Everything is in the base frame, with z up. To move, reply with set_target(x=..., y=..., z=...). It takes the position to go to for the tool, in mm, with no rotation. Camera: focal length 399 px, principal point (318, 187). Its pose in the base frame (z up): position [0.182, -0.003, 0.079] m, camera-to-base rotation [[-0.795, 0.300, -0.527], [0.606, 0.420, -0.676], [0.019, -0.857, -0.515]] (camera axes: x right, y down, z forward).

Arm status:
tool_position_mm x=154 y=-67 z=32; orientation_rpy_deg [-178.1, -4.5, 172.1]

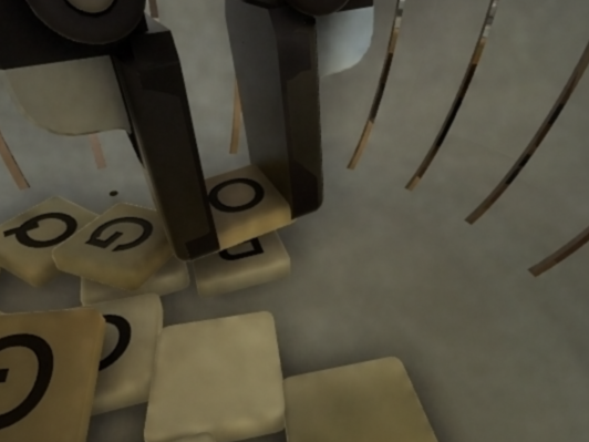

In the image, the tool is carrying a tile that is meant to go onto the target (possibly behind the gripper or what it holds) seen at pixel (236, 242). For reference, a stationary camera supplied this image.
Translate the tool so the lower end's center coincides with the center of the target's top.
set_target(x=155, y=-66, z=25)
